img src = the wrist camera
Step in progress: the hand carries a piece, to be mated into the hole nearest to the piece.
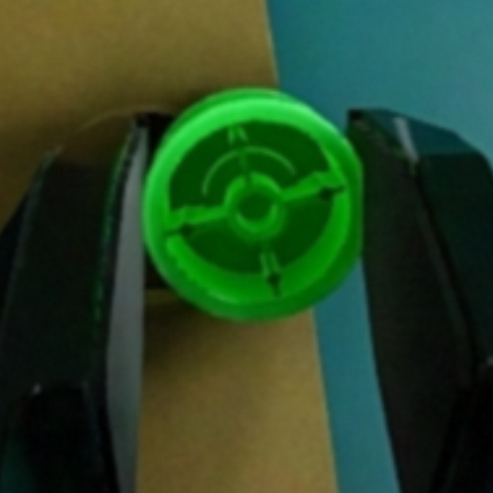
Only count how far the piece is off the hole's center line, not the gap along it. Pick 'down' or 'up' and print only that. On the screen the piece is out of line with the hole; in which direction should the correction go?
down

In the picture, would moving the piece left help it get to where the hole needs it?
Yes

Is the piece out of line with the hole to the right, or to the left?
right

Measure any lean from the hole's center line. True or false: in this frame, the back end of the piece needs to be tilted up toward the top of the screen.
True
